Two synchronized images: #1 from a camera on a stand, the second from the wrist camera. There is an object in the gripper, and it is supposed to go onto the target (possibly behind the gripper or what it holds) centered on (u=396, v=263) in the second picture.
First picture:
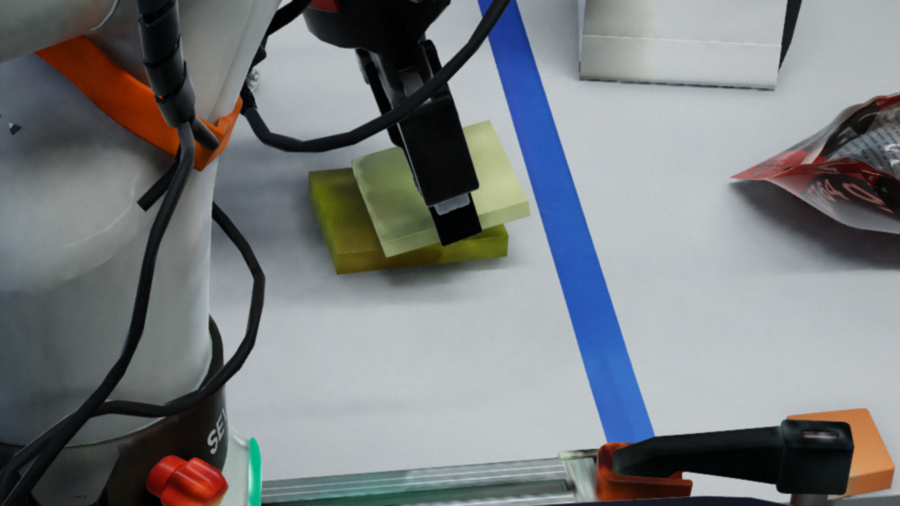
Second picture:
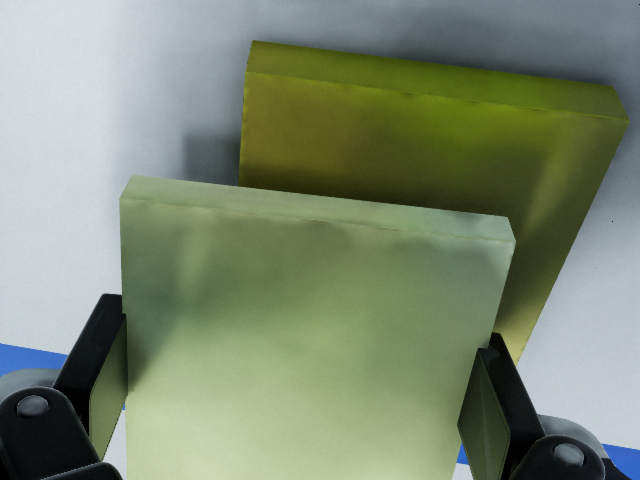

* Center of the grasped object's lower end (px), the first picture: (440, 194)
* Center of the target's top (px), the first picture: (407, 202)
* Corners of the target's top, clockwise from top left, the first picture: (307, 171), (473, 154), (509, 235), (336, 254)
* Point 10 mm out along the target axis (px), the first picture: (407, 187)
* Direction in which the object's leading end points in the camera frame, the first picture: [0.16, 0.77, 0.62]
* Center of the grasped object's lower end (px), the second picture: (303, 345)
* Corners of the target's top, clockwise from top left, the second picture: (242, 70), (633, 119), (503, 397), (224, 368)
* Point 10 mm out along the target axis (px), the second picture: (398, 294)
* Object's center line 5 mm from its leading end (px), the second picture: (303, 359)
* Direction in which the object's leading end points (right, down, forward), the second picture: [0.01, -0.50, 0.87]
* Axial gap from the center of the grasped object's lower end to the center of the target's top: 17 mm
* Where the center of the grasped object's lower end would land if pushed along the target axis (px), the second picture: (307, 291)
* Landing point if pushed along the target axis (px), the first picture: (439, 221)
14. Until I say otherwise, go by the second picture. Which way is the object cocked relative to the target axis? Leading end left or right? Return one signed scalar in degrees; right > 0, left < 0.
-1
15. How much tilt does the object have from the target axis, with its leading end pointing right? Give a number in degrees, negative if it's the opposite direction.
-1
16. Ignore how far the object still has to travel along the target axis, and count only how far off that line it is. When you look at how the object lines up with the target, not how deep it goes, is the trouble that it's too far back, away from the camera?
Yes
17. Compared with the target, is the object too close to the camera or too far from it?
Too far
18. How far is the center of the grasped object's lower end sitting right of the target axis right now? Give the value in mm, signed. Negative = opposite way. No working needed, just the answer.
-21
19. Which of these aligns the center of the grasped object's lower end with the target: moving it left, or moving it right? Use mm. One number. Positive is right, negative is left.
21
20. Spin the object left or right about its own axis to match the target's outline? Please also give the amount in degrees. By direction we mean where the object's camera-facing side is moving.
0 degrees
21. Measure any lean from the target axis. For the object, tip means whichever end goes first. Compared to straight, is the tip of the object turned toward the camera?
No
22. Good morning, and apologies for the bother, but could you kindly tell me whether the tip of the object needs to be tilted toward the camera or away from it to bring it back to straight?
Toward
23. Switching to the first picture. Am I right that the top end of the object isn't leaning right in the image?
Yes
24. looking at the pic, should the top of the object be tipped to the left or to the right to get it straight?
right
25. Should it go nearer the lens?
No
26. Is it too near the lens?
Yes
